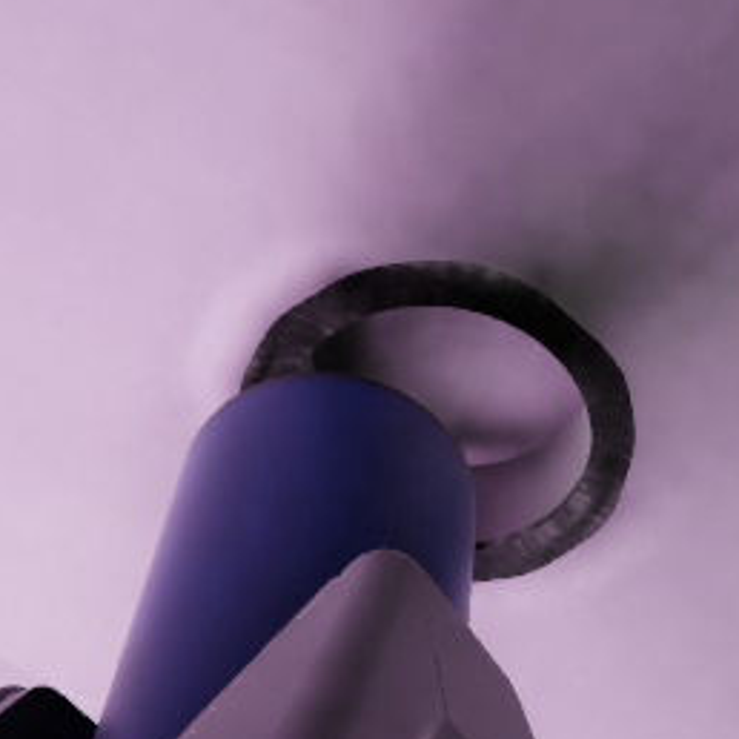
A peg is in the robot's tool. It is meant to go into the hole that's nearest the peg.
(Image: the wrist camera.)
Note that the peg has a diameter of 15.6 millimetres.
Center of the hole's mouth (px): [435, 436]
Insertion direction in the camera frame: [0.22, -0.70, 0.68]
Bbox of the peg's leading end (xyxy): [180, 367, 476, 626]
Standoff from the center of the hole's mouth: 7.5 mm
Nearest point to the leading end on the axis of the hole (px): [417, 523]
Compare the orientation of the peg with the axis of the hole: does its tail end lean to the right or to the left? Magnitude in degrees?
Right, 2°
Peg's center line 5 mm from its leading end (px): [316, 552]
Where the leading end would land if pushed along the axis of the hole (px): [348, 416]
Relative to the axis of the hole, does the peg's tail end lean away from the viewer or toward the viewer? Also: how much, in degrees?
Toward, 10°
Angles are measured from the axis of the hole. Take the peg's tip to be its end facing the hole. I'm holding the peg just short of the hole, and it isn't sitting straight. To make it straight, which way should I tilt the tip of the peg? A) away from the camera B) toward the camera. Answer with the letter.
B
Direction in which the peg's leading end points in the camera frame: [0.16, -0.58, 0.80]
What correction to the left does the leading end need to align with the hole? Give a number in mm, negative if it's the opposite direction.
-4.9
